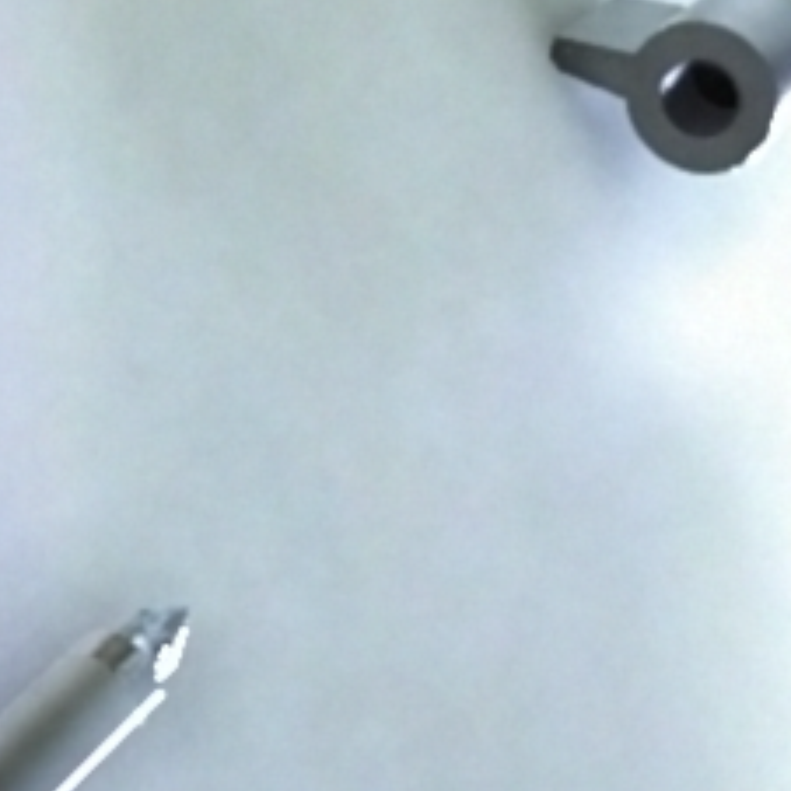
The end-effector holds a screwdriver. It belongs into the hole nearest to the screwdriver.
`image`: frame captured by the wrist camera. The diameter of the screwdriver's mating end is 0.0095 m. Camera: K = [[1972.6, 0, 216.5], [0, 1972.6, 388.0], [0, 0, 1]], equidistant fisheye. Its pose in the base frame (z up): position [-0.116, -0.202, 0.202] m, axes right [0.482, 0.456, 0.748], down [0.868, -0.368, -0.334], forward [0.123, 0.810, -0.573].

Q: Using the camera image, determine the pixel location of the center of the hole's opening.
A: (700, 99)
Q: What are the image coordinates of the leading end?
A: (185, 608)
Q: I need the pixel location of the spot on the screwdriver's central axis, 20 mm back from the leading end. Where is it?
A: (68, 722)
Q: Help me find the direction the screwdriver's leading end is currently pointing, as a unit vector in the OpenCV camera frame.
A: [0.51, -0.44, 0.74]
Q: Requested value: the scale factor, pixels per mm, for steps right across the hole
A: 5.6
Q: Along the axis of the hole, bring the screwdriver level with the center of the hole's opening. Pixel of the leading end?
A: (672, 127)
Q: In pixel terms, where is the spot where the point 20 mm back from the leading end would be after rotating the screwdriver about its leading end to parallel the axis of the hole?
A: (79, 710)
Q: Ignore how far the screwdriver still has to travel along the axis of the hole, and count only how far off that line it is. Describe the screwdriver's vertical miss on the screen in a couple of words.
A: Too far down
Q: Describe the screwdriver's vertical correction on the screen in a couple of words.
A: Move it up
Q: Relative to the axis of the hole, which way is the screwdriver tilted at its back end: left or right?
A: Left
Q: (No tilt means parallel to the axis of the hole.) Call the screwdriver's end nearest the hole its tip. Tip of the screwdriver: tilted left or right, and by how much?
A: Right by 4°
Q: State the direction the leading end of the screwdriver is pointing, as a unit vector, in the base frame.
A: [-0.04, 0.99, 0.11]
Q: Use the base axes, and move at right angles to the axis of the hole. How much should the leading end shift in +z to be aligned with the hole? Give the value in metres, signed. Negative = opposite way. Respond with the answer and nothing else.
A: 0.0071
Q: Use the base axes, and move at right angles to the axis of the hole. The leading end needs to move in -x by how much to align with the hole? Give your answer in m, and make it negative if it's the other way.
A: 0.0026
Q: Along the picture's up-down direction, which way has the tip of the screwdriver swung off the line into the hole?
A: Upward
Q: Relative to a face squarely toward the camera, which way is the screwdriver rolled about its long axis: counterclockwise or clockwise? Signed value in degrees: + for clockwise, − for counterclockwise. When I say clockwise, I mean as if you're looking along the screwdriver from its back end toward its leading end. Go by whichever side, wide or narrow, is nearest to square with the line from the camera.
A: -29
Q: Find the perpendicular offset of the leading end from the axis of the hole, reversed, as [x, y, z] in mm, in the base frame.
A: [-2.6, 0.0, 7.1]
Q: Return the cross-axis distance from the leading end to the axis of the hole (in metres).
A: 0.0075 m
